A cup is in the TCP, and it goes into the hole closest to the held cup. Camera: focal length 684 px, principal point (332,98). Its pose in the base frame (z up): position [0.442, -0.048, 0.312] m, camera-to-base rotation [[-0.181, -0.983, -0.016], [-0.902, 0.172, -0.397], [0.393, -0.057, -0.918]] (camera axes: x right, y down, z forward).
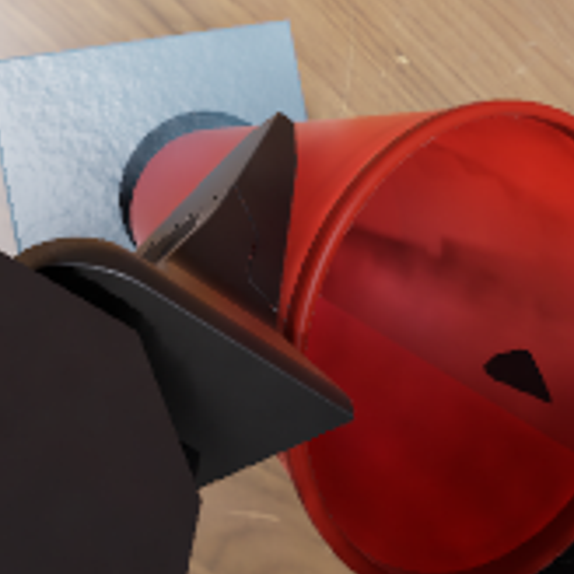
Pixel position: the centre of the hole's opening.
(206,194)
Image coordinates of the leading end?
(209,207)
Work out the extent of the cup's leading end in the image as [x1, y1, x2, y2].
[130, 129, 281, 286]
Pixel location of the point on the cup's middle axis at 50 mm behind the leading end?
(273,236)
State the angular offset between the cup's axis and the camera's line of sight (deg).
21°
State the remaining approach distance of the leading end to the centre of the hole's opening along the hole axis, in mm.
Can't tell exactly when looking along the axis: probably 0 to 17 mm. A side view would help.
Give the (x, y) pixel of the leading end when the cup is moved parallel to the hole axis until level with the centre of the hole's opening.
(203,204)
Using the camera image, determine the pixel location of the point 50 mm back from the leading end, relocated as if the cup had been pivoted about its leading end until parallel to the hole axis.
(254,224)
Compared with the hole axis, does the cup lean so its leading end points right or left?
Left
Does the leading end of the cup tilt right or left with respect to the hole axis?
Left
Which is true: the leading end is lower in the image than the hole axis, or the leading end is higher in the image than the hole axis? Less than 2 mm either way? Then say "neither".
Lower
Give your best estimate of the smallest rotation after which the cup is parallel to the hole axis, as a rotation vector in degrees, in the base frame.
[-5, 5, 0]
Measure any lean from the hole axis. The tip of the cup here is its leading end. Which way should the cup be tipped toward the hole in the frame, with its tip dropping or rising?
dropping
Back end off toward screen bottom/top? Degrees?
Toward screen bottom, 4°
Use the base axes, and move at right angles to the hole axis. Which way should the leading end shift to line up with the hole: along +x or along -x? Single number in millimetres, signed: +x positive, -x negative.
3.2
